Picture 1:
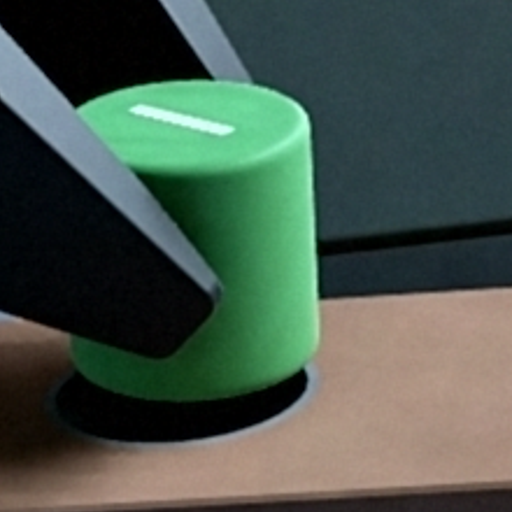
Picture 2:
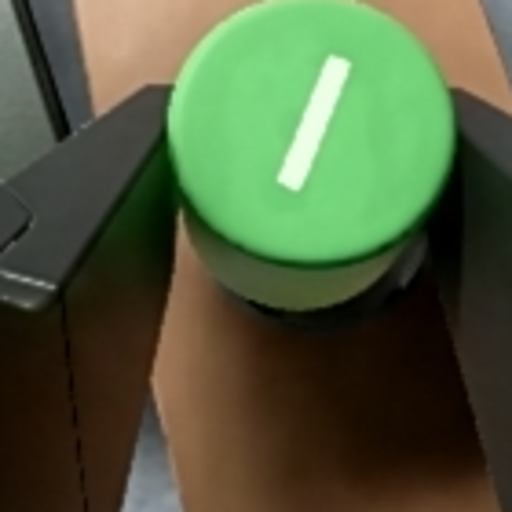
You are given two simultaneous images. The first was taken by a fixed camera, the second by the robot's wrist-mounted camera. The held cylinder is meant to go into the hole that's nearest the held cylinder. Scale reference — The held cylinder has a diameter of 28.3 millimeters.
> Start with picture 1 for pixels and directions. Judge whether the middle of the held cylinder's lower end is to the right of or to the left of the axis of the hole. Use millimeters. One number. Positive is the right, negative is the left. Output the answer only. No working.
+2.0
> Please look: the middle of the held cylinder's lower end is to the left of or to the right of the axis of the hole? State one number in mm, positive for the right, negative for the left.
+2.0
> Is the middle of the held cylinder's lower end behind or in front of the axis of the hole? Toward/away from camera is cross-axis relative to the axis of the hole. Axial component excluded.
behind
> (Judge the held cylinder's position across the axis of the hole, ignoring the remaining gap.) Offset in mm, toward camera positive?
-2.3 mm
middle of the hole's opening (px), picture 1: (181, 390)
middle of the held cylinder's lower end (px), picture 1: (195, 353)
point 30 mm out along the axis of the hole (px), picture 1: (154, 143)
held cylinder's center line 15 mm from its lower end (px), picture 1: (187, 232)
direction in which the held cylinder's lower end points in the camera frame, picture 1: [0.07, 0.90, 0.43]
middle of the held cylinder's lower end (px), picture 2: (296, 197)
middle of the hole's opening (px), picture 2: (317, 211)
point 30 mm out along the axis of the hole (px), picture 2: (342, 149)
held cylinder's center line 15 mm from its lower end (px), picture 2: (305, 162)
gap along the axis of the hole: 3.3 mm
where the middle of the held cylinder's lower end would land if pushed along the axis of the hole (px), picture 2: (294, 203)
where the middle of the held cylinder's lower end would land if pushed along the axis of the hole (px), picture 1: (197, 380)
